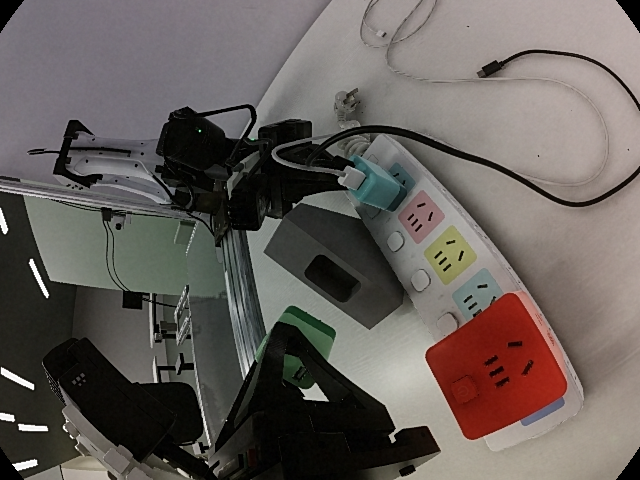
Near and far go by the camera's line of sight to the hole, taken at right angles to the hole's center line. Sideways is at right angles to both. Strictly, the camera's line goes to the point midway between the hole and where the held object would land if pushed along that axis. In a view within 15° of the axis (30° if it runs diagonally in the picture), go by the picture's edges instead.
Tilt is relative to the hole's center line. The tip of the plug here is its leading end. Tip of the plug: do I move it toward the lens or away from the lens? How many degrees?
Toward the lens, 15.5°
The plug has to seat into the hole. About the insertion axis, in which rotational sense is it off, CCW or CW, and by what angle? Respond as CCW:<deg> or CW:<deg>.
CCW:7.8
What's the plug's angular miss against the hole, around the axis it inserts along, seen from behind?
7.8 degrees counterclockwise
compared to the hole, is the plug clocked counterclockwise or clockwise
counterclockwise
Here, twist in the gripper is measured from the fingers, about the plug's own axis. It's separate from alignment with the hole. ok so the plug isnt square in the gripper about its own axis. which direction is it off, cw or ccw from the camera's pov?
ccw
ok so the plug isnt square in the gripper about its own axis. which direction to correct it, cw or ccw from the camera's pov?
cw
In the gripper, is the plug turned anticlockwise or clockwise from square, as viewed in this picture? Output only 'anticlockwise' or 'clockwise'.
anticlockwise
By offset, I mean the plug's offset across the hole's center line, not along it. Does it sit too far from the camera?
Yes.
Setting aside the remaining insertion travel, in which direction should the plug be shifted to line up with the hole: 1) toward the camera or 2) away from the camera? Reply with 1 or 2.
1
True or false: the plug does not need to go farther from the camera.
True
